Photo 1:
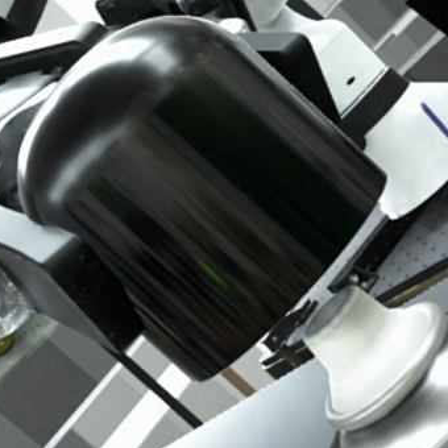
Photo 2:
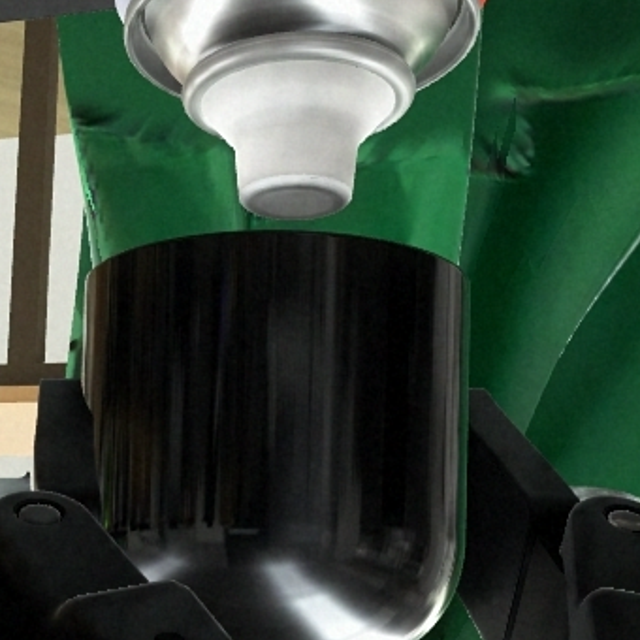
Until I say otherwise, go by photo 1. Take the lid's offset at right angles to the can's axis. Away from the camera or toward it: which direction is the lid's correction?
Away from the camera.
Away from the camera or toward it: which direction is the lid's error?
Toward the camera.
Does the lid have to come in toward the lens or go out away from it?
out
